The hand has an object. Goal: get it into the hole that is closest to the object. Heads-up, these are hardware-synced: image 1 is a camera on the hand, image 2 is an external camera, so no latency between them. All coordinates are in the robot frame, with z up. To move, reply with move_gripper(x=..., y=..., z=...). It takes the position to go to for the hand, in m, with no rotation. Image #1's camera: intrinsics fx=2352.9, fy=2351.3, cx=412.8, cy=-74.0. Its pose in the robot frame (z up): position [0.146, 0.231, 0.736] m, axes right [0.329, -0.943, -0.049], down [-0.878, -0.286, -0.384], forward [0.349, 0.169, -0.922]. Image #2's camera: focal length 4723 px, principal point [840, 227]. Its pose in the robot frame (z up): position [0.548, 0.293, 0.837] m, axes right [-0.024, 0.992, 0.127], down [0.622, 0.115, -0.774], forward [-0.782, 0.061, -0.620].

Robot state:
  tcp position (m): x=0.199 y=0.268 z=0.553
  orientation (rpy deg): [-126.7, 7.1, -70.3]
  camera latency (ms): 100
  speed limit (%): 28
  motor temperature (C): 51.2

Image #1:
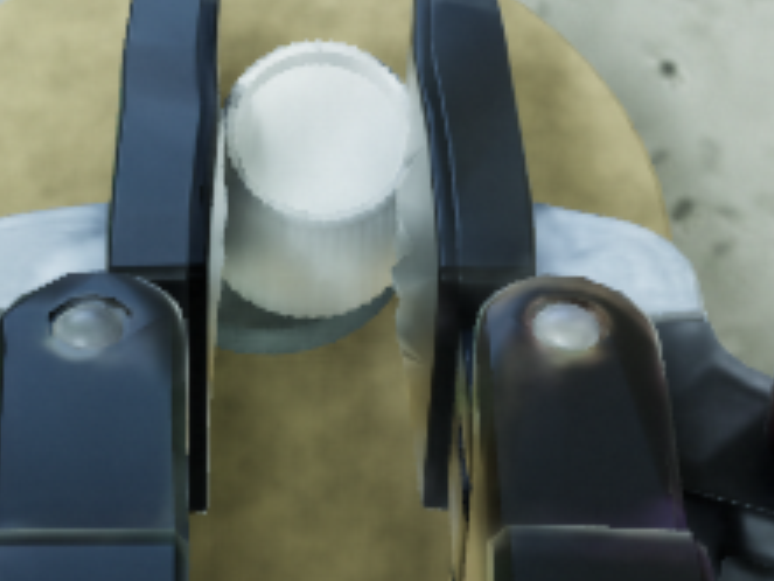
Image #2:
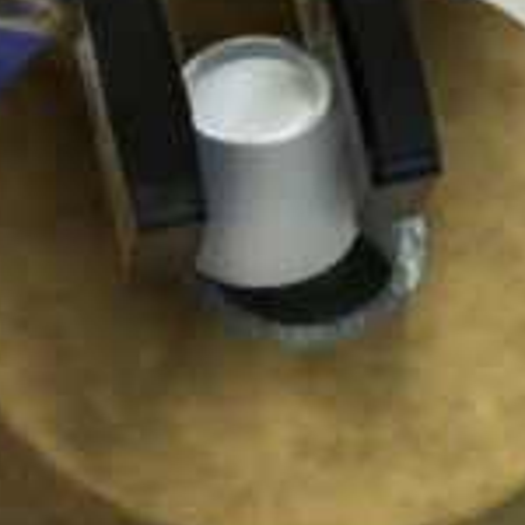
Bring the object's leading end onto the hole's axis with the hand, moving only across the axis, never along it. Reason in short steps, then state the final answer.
Now at x=0.199 y=0.268 z=0.553
Move by x=-0.001 y=0.003 z=0.000
x: 0.199 - 0.001 = 0.198
y: 0.268 + 0.003 = 0.271
z: 0.553 + 0.000 = 0.553
Final answer: move_gripper(x=0.198, y=0.271, z=0.553)
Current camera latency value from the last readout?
100 ms
